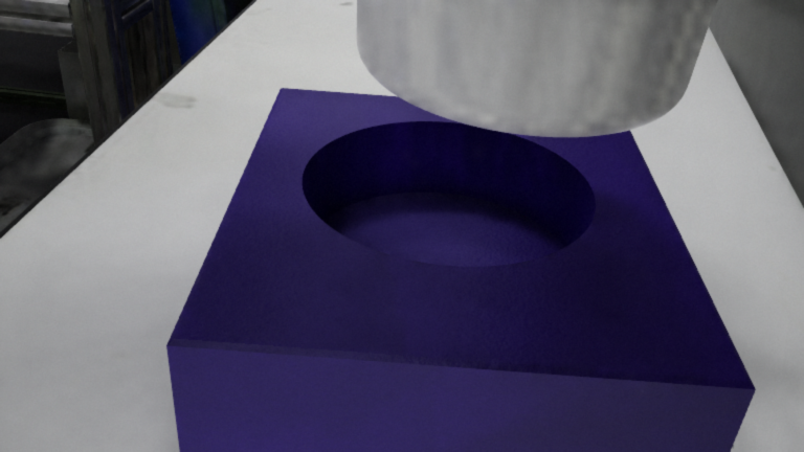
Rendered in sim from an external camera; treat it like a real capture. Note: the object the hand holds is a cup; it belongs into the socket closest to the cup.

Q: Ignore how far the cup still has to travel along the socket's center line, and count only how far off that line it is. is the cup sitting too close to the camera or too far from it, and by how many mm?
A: too close to the camera, 7.6 mm

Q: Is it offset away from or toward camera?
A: Toward

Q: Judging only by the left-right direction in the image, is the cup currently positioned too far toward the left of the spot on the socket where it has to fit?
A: No
